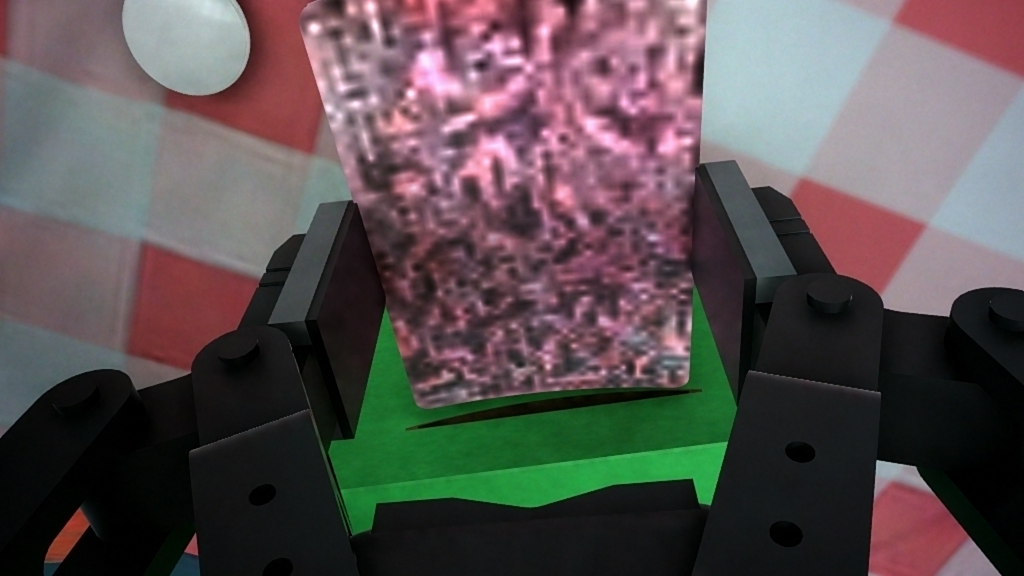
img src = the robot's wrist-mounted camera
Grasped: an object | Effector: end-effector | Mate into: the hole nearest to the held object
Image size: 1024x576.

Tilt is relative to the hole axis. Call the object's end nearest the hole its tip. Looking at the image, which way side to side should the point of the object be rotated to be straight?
Right
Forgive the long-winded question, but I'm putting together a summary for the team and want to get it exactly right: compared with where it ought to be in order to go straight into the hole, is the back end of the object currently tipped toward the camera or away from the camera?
Toward
